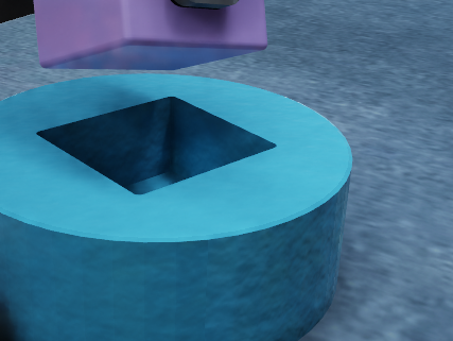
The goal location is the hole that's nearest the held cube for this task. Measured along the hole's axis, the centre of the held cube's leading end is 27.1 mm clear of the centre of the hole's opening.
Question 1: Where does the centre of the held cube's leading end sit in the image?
(153, 59)

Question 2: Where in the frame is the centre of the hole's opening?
(157, 139)

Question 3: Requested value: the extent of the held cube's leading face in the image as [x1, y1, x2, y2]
[38, 44, 270, 71]

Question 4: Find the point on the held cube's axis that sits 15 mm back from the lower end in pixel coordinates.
(149, 10)

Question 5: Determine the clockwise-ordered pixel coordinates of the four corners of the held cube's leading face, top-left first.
(38, 69), (126, 44), (270, 49), (174, 71)

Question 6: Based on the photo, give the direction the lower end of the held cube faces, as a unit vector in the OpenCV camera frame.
[0.08, 1.00, 0.06]

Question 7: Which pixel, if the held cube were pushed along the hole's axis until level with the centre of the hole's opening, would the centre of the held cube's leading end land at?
(153, 139)

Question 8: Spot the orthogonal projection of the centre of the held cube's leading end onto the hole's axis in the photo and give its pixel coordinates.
(157, 59)

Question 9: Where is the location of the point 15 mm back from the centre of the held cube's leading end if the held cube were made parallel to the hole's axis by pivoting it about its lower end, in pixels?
(154, 11)

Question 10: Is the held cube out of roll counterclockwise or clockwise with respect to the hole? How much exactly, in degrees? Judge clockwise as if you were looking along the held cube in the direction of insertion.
Clockwise, 2°

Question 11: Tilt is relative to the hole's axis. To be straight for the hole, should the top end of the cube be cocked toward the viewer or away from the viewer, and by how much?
Toward the viewer, 26°

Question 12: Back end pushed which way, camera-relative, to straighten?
Toward the camera.

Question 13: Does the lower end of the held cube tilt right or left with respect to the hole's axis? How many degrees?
Right, 5°

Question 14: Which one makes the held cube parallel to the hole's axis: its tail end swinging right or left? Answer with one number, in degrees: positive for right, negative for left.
+5

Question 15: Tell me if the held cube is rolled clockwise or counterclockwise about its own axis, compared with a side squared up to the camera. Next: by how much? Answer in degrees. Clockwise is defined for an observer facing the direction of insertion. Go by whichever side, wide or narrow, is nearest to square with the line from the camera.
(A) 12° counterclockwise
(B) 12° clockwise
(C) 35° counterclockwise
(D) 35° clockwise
C

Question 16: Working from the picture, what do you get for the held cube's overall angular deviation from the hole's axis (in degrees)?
26°

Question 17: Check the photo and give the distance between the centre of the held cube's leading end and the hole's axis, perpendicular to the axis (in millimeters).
1.3 mm
